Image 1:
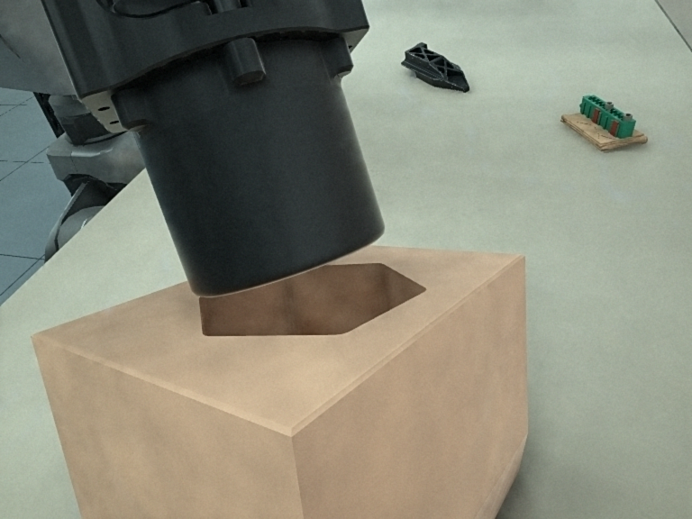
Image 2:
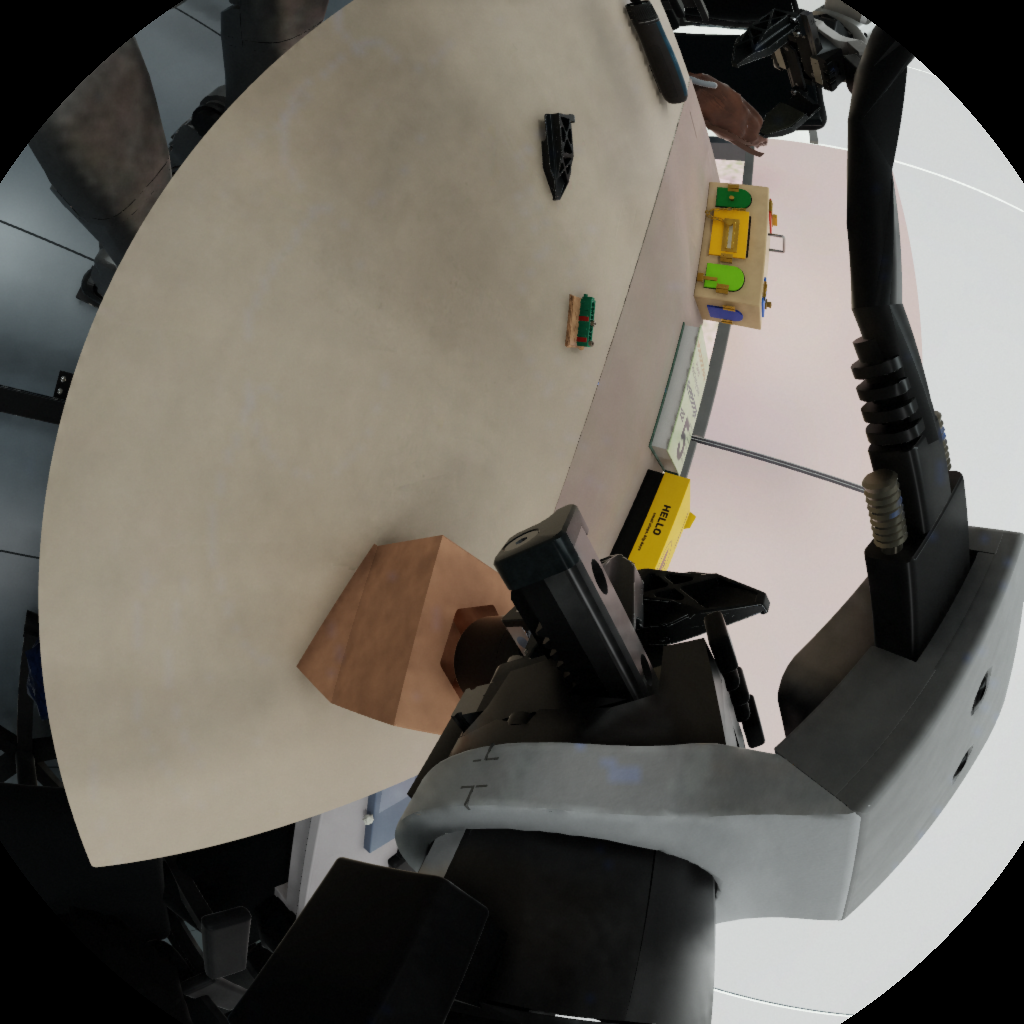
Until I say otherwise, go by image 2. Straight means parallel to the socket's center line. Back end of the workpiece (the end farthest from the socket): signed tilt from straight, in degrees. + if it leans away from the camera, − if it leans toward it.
-13°
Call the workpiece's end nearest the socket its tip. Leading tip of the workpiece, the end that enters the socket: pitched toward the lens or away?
Away
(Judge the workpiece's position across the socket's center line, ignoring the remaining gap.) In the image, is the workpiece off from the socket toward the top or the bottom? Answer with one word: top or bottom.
bottom
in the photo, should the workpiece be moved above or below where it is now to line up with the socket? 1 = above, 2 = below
1
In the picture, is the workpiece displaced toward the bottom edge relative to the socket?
Yes
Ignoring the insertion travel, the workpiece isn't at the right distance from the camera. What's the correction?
Move it farther from the camera.
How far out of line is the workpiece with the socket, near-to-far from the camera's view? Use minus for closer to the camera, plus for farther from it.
-0.9 mm
